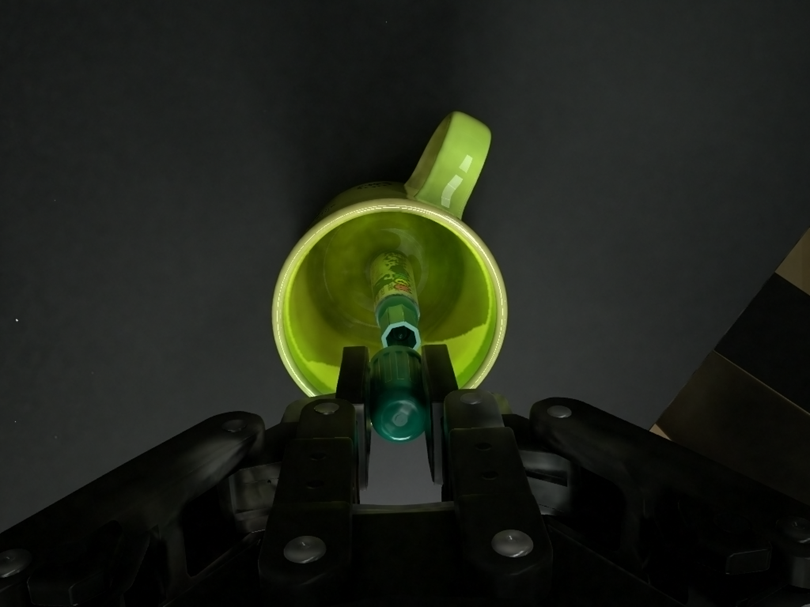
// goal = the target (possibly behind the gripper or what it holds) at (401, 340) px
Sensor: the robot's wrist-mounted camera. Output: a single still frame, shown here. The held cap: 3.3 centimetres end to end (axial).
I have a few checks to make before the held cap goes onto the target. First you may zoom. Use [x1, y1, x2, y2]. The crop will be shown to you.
[320, 290, 480, 450]
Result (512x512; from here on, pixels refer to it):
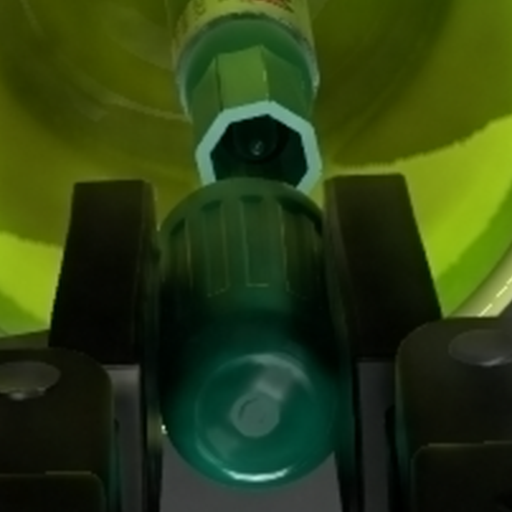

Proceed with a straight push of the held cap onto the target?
No. Shift the held cap 2.5 mm right and 1.5 mm to the near side. Then guide it straight on.
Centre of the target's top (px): [259, 161]
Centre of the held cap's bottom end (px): [245, 265]
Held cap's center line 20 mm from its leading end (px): [252, 348]
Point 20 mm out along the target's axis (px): [268, 226]
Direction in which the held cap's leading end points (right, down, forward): [-0.04, -0.24, 0.97]
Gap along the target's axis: 25.3 mm
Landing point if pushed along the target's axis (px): [236, 179]
